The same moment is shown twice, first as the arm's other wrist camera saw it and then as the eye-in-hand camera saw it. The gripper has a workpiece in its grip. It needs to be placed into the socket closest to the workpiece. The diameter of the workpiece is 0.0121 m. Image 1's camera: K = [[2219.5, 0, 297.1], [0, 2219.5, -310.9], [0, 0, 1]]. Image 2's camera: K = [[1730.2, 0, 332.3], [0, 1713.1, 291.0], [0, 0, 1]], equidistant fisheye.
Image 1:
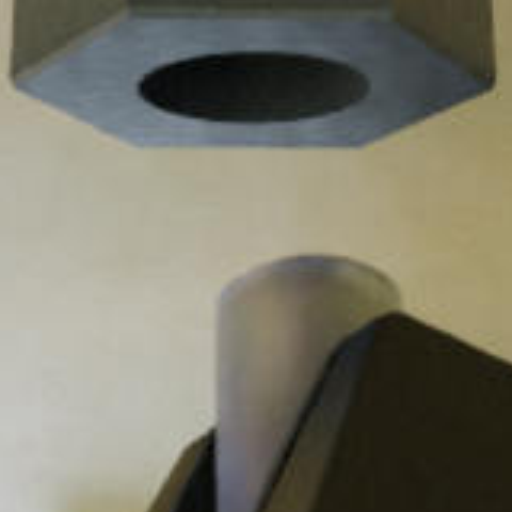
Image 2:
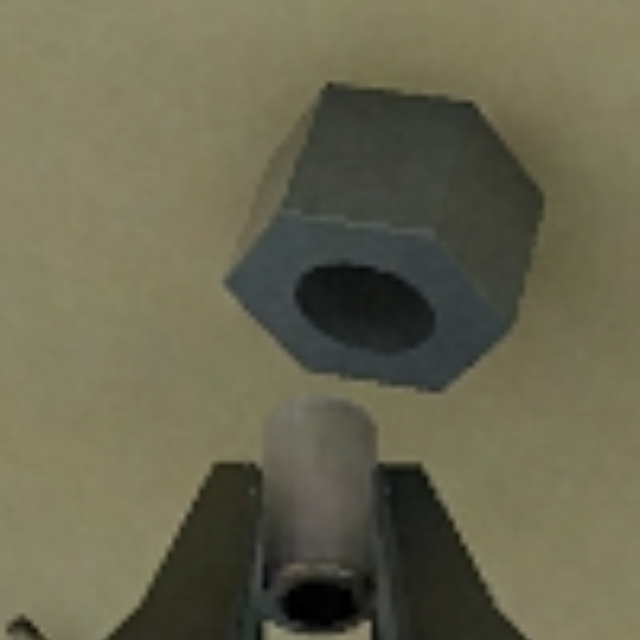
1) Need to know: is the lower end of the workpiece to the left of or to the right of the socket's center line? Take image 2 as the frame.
left
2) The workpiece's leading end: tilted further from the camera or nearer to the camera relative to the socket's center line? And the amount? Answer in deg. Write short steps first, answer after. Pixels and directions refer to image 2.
If it were straight, the workpiece would be seen about 59° from end-on
It's seen about 48° from end-on
Its rear end leans 59 - 48 = 11° nearer to the camera, so its leading end points further from the camera
Final answer: 11 degrees further
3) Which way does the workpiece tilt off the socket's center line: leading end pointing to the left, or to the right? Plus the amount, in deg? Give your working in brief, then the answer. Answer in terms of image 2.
Leading end at (319, 429)
20 mm back along its center line: (318, 583)
If it were straight, that would be at (266, 594)
The difference has a component of 45.8 px to the right
At about 10.31 px/mm, that's 45.8 / 10.31 = 4.4 mm
Its rear end leans asin(4.4 / 20) = 13° that way, so its leading end points to the left
Final answer: 13 degrees left
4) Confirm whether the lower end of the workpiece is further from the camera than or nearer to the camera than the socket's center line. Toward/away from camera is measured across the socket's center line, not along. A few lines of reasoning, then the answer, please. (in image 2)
Image 2: leading end at (319, 429), socket at (364, 309)
Image 1: leading end at (308, 298), socket at (254, 89)
Let g be the gap along the axis, d the offset away from image 2's camera, and s the offset to the right in image 2
s ≈ -0.7 mm
In image 2 it looks 13.5 mm out along the axis: 0.81 g + 0.58 d = 13.5
In image 1 it looks 3.5 mm across the axis (right is positive): 0.7 d + 0.72 s = 3.5
Solving: g = 12.6 mm, d = 5.7 mm
Final answer: further
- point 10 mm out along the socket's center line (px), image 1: (254, 242)
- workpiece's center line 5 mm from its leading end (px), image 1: (311, 369)
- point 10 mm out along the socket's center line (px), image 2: (340, 384)
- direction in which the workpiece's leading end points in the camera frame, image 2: [0.00, -0.69, 0.72]
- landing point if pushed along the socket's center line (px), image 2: (349, 336)
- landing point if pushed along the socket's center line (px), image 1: (305, 109)
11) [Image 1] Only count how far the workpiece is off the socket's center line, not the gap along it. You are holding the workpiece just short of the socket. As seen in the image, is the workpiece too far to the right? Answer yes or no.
Yes
